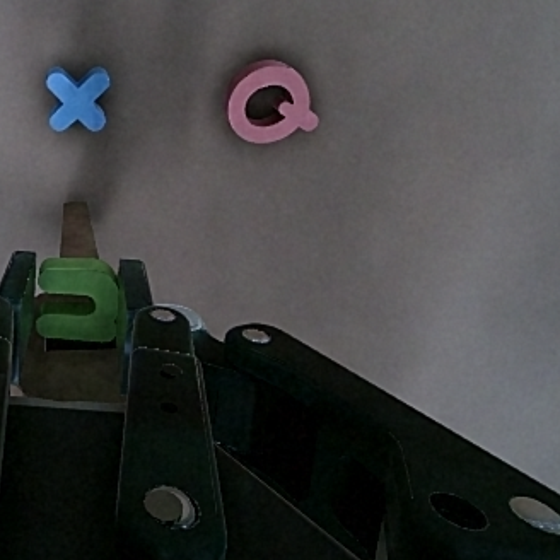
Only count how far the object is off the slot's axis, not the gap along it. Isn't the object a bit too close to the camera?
Yes
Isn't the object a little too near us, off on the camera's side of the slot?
Yes
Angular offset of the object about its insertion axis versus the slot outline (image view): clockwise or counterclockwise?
clockwise
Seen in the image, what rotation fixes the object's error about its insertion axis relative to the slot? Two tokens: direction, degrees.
anticlockwise 3
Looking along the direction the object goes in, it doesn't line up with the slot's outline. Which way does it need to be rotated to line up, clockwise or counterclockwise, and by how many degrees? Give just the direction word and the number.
counterclockwise 3
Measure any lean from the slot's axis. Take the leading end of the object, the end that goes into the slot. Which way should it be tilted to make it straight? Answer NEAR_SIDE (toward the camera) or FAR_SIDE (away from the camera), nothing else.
FAR_SIDE
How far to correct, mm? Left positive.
-1.9 mm
